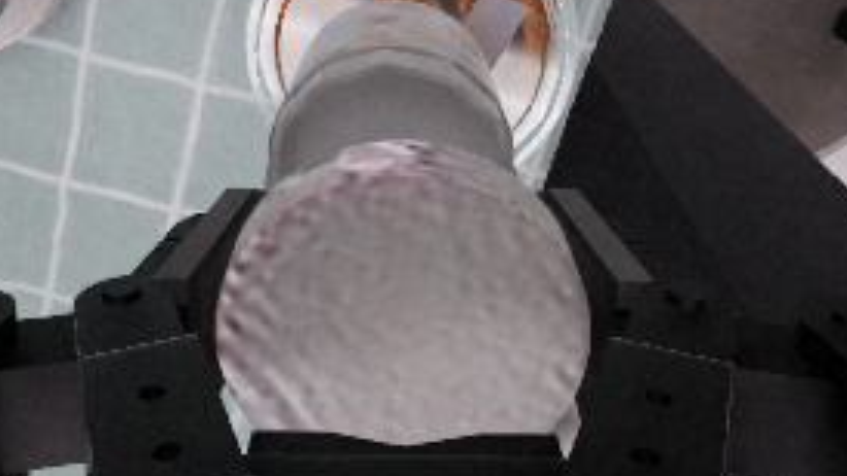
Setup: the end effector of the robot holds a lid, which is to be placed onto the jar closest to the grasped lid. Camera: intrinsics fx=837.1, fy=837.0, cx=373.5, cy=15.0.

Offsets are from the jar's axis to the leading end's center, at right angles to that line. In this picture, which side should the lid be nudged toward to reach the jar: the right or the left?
It should be nudged toward the left.

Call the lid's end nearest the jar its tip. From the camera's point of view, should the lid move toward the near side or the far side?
Toward the near side.
